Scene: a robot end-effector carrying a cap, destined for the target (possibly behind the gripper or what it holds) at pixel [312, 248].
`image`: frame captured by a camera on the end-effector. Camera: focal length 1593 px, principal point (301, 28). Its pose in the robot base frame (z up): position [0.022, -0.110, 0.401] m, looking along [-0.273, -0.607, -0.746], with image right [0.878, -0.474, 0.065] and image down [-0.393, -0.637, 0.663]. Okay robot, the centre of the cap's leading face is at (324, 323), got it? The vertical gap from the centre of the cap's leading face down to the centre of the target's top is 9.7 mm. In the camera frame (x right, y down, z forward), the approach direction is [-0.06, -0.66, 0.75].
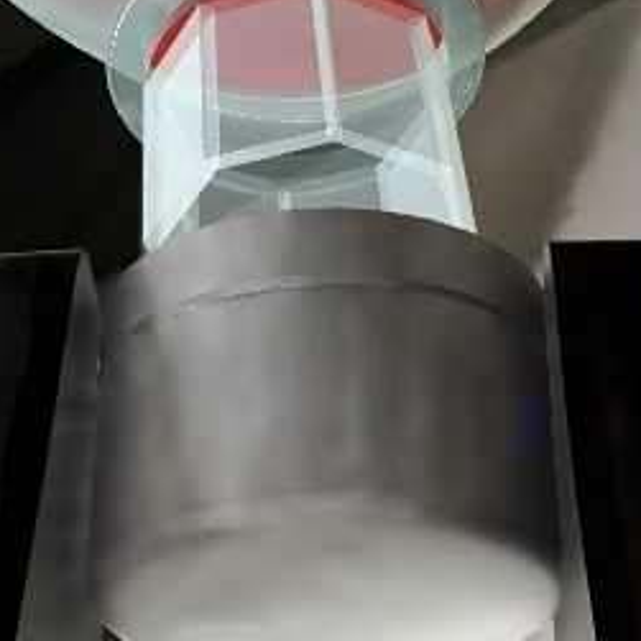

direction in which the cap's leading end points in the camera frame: [-0.01, -0.78, 0.63]
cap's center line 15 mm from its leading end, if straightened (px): (342, 513)
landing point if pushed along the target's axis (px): (314, 220)

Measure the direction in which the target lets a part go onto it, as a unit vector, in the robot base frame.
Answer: [0.00, 0.00, -1.00]

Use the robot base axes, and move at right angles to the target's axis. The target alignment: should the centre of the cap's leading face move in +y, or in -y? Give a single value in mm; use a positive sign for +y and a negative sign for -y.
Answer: -2.7

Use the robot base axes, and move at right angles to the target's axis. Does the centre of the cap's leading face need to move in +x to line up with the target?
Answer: no

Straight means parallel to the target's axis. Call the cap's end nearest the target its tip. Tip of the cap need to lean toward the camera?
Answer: No

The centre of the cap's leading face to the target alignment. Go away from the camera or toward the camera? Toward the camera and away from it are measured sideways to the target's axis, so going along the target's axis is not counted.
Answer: away

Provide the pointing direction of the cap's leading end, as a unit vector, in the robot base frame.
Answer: [0.13, 0.12, -0.98]
